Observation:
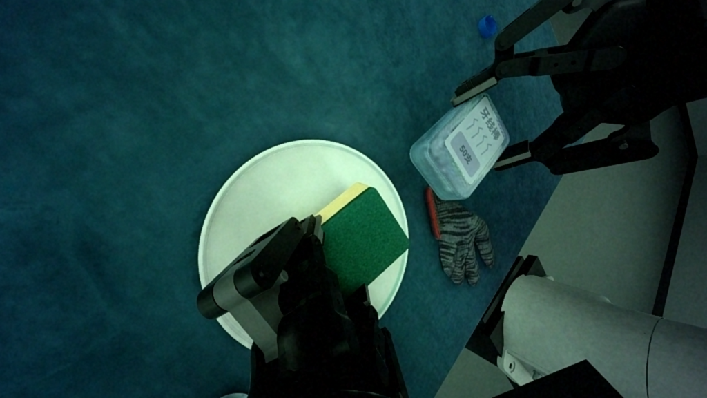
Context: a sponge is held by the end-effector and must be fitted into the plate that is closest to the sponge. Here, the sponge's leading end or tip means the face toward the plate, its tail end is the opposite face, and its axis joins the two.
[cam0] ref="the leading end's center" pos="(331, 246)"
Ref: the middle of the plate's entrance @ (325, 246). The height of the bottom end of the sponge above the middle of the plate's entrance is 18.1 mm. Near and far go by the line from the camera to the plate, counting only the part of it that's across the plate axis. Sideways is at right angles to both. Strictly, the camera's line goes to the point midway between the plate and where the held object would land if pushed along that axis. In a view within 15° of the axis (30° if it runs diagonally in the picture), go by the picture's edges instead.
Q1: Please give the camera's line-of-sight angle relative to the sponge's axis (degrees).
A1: 27°
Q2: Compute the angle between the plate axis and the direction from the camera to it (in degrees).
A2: 22°
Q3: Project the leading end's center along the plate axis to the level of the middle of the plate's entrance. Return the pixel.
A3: (324, 243)
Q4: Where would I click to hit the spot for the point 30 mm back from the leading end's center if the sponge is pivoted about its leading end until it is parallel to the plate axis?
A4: (346, 251)
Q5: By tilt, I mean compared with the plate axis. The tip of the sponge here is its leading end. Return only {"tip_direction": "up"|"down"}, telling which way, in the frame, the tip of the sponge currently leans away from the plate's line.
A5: {"tip_direction": "up"}
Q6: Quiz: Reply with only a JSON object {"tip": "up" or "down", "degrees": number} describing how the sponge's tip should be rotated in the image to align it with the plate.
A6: {"tip": "down", "degrees": 12}
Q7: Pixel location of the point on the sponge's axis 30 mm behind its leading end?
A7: (343, 259)
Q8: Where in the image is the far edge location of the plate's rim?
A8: (401, 275)
